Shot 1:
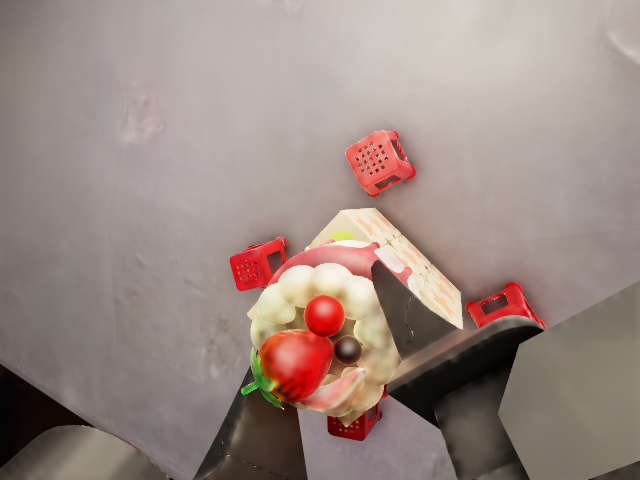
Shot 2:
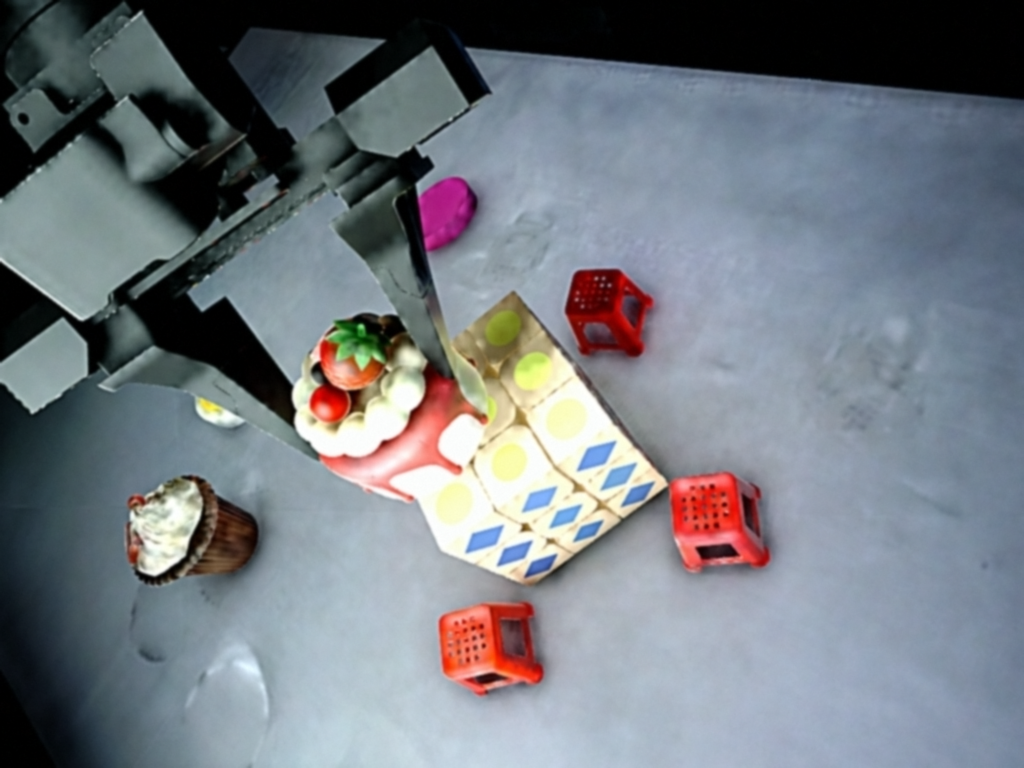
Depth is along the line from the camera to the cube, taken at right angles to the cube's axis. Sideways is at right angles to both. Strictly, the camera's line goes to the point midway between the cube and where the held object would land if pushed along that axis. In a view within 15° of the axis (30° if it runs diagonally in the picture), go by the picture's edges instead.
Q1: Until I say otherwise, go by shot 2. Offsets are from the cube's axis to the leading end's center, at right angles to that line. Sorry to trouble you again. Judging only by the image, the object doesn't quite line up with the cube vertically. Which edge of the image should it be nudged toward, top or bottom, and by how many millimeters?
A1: Top, 18.4 mm

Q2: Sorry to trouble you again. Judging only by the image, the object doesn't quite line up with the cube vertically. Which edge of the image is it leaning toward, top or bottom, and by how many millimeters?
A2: Bottom, 18.4 mm

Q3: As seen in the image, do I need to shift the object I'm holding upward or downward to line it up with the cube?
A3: upward

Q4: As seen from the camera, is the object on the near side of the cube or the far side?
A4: far

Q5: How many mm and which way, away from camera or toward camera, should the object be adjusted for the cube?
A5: 6.0 mm toward the camera.
